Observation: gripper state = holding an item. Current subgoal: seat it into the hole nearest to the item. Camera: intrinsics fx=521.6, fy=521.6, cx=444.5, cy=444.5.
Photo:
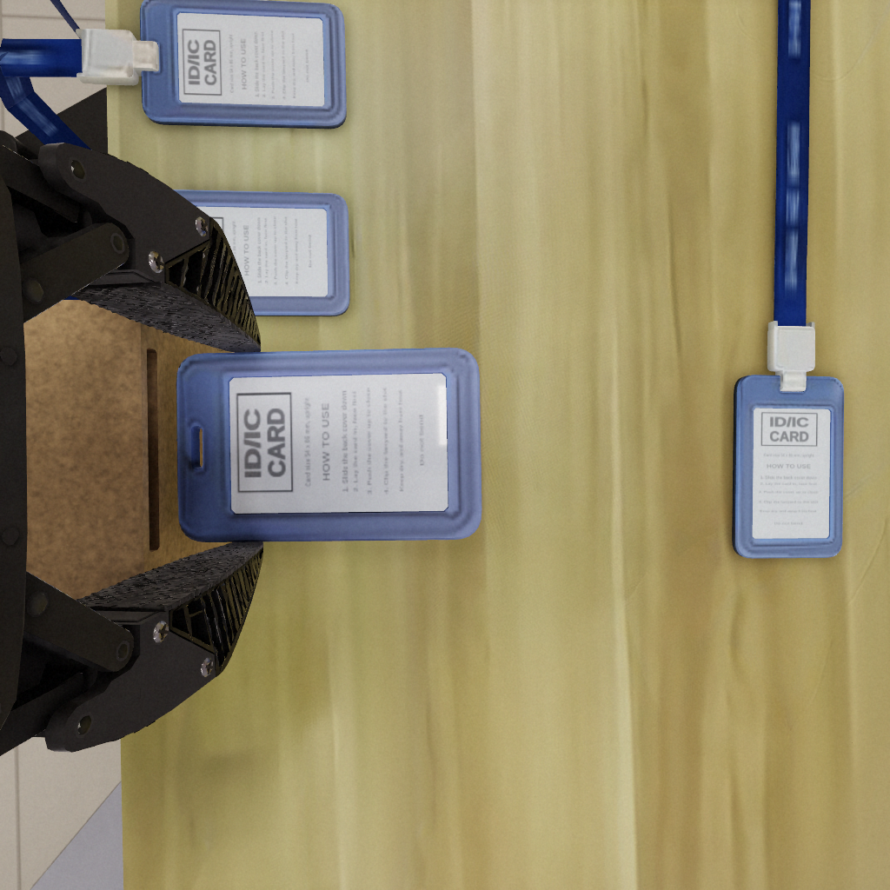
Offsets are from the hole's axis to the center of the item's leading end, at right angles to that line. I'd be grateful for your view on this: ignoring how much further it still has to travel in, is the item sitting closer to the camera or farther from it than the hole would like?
farther
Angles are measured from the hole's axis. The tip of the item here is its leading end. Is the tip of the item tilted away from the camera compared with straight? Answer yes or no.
yes
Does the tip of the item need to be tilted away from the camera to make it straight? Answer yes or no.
no
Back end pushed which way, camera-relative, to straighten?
Away from the camera.
